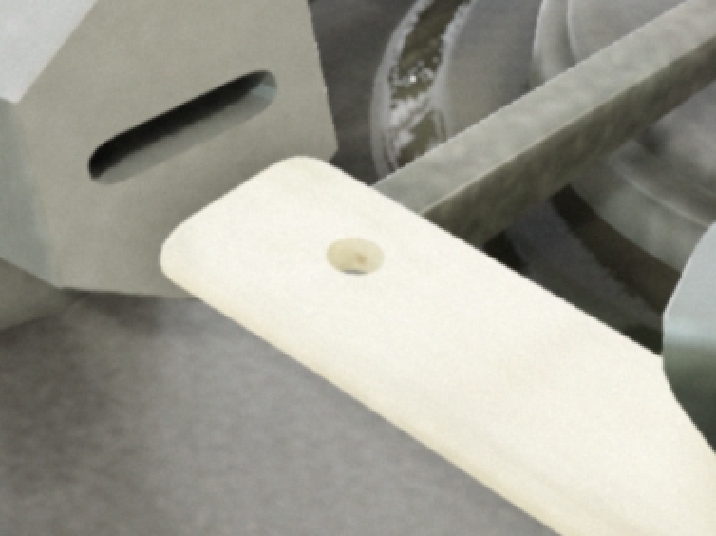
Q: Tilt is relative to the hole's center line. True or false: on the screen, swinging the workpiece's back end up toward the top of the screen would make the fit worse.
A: False
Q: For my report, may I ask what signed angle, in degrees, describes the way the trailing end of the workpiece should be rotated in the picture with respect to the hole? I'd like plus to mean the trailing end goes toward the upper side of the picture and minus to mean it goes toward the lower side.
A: +7°
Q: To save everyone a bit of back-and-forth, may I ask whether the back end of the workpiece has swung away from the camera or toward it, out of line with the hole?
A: Away
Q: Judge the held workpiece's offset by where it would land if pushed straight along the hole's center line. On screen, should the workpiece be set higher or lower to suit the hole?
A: higher
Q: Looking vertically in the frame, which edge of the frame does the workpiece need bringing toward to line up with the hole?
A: The top edge
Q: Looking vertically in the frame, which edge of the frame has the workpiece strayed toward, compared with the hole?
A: The bottom edge
